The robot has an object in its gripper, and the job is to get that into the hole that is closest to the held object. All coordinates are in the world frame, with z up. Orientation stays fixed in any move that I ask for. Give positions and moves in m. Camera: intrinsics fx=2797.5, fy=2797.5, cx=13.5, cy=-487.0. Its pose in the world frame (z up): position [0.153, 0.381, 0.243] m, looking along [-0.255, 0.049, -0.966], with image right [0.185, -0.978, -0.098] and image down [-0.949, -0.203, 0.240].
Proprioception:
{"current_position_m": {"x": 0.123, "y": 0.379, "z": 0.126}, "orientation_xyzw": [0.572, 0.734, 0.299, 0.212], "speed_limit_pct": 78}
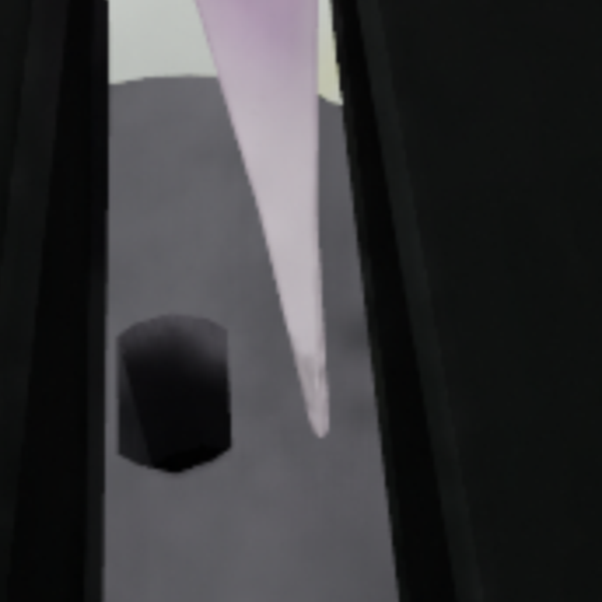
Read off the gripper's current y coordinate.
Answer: 0.379 m
